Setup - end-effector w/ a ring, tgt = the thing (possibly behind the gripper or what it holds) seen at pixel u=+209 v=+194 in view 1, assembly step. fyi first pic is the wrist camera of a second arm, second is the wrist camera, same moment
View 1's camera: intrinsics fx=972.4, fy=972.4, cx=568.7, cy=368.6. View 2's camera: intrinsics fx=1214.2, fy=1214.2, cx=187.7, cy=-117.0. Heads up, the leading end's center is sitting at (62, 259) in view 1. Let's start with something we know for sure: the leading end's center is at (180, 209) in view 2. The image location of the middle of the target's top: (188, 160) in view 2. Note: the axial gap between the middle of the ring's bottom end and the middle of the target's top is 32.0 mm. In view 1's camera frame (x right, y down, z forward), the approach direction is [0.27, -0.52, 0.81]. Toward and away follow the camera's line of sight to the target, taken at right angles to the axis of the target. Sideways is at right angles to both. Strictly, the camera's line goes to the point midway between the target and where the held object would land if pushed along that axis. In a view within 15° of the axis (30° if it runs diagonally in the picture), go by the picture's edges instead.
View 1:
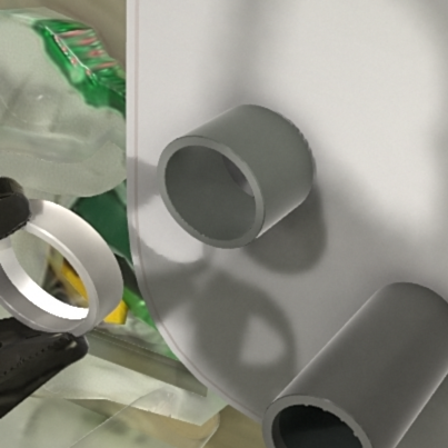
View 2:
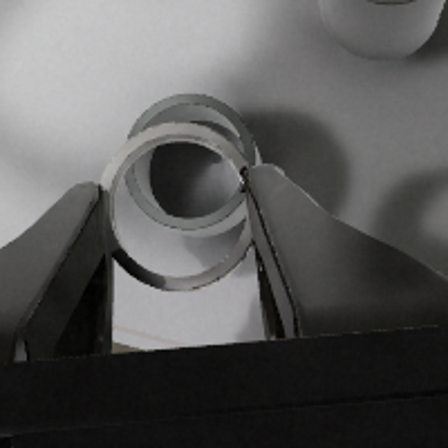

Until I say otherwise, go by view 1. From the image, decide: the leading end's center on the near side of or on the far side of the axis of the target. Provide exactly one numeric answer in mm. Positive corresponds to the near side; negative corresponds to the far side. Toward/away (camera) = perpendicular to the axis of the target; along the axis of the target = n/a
-11.0
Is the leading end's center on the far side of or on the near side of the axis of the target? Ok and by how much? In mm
far side, 11.0 mm
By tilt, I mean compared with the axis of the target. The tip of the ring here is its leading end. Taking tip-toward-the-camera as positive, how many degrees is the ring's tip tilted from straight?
2 degrees
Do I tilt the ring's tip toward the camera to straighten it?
No.
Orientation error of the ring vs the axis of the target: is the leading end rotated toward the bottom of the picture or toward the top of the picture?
up
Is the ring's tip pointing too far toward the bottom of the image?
No
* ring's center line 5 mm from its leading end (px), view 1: (44, 272)
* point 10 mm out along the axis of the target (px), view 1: (182, 212)
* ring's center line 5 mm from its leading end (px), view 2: (179, 206)
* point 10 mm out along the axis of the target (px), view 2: (182, 153)
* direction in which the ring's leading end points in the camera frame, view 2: [0.04, 0.34, 0.94]
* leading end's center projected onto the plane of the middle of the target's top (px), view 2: (200, 223)
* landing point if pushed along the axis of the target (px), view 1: (163, 196)
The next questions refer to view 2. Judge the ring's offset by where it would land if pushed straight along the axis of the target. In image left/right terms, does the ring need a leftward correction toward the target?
Yes
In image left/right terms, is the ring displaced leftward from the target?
No
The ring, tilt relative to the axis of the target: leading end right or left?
left
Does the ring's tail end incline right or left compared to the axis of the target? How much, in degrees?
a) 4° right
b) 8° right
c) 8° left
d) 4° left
a
